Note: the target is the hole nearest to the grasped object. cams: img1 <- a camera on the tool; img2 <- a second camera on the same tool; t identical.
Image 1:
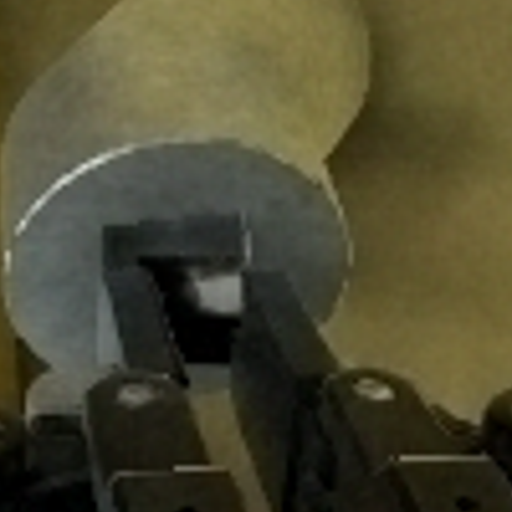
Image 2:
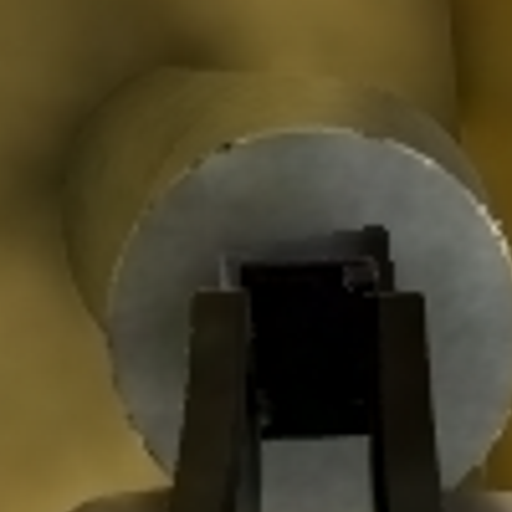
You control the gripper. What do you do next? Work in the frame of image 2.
Swing the grasped object's back end 4 degrees nearer to the camera, pivoting on its leading end. Roll it 9 degrees anticlockwise, as seen from its back end. Then slide it straight in.

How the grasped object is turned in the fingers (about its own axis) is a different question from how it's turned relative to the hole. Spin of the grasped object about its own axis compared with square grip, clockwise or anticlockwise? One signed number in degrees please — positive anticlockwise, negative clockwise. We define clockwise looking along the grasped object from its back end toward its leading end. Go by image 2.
-1
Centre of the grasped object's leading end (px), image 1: (188, 309)
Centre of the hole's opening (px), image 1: (179, 283)
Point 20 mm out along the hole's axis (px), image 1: (196, 378)
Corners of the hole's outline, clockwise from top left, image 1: (99, 226), (251, 210), (250, 334), (112, 349)
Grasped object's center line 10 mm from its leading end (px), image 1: (195, 352)
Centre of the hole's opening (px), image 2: (315, 335)
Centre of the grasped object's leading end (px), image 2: (306, 336)
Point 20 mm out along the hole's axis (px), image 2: (312, 406)
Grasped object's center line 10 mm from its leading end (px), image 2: (306, 376)
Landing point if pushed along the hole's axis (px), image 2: (307, 323)
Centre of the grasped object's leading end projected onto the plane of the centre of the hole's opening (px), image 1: (184, 290)
